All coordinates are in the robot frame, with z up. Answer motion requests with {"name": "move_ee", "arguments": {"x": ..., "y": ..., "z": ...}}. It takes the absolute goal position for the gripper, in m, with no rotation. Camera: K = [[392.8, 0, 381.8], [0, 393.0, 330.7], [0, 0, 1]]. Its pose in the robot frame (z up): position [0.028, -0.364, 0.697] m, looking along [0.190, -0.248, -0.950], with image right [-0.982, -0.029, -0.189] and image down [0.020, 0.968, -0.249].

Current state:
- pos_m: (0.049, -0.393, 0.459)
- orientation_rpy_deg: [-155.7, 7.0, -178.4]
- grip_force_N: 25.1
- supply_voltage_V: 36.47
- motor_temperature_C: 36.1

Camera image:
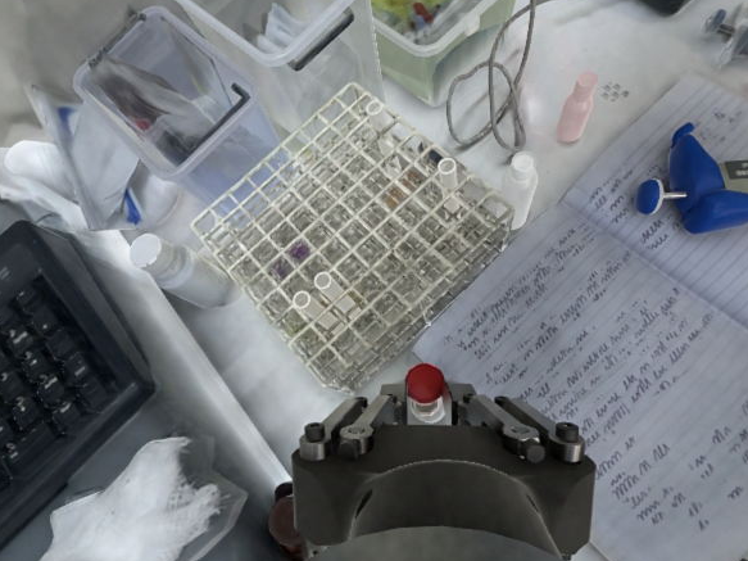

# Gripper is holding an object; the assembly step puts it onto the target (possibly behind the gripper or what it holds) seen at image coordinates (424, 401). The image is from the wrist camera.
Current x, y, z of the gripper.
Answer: (0.049, -0.393, 0.459)

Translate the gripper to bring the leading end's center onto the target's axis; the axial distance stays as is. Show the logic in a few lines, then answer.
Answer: Now at (0.049, -0.393, 0.459)
Move by (0.002, 0.007, 0.000)
x: 0.049 + 0.002 = 0.051
y: -0.393 + 0.007 = -0.386
z: 0.459 + 0.000 = 0.459
=> {"name": "move_ee", "arguments": {"x": 0.051, "y": -0.386, "z": 0.459}}

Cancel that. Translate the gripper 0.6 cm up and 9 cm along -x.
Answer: {"name": "move_ee", "arguments": {"x": -0.041, "y": -0.393, "z": 0.465}}
